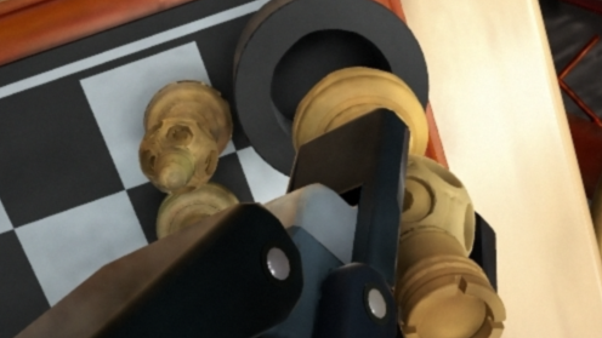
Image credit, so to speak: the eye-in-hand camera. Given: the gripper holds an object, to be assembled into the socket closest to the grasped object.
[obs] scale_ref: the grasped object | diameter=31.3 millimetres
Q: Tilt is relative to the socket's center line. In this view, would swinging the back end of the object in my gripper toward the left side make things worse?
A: No
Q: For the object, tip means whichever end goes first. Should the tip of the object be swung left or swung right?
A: It should be swung right.
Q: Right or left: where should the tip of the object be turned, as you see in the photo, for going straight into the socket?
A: right
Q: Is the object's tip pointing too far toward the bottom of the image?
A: No
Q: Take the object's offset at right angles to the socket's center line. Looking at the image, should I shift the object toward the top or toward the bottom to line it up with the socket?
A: Shift it toward the top of the image.
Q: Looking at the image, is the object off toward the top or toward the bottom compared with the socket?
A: It's off toward the bottom of the image.
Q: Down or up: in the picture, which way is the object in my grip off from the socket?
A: down
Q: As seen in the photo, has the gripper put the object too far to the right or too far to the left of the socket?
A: It has put it too far to the right.
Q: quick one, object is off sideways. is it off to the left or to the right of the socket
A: to the right
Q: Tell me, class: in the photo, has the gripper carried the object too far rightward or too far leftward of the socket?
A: It has carried it too far rightward.
